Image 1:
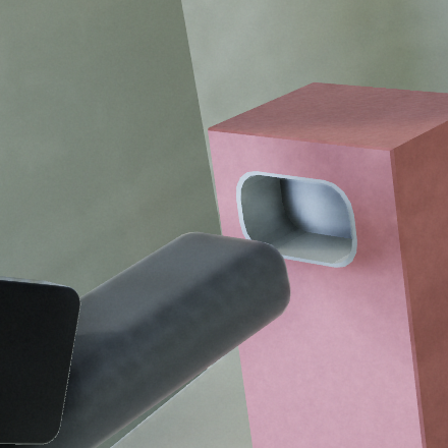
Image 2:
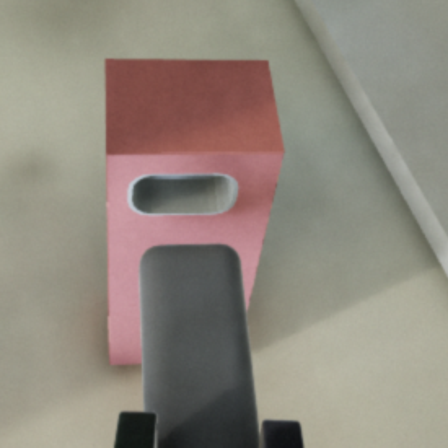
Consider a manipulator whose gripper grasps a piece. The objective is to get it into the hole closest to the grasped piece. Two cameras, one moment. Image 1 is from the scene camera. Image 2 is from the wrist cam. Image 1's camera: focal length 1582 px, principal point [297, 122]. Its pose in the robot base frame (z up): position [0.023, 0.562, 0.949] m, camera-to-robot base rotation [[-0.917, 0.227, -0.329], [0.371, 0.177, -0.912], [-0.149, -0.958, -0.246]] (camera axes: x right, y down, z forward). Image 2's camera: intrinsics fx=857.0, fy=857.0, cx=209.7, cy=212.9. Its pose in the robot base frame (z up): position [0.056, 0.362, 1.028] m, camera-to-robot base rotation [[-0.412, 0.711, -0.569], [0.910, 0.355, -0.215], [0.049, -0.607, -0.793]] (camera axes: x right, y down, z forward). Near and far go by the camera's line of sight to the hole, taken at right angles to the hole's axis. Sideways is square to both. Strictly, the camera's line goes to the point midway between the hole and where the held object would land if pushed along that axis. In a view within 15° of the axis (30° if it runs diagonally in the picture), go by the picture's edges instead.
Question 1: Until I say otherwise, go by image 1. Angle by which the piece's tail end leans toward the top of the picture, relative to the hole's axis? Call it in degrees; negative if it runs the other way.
-3.8

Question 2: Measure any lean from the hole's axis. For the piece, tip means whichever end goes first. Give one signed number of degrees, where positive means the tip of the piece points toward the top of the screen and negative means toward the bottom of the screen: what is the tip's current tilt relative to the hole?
3.8

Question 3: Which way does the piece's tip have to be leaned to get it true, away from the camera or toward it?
Away

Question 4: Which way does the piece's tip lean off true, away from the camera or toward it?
Toward
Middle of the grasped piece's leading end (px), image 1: [246, 264]
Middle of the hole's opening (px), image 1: [295, 218]
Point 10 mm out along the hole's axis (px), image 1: [259, 237]
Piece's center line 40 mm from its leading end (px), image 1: [81, 373]
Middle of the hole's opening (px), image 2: [183, 194]
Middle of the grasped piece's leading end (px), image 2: [188, 251]
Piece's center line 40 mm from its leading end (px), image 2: [200, 412]
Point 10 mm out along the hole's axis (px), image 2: [185, 227]
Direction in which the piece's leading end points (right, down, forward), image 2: [-0.08, -0.84, 0.54]
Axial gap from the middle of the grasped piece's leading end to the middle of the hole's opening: 15 mm
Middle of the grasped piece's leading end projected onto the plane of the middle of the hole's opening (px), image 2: [184, 202]
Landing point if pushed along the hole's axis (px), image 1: [299, 235]
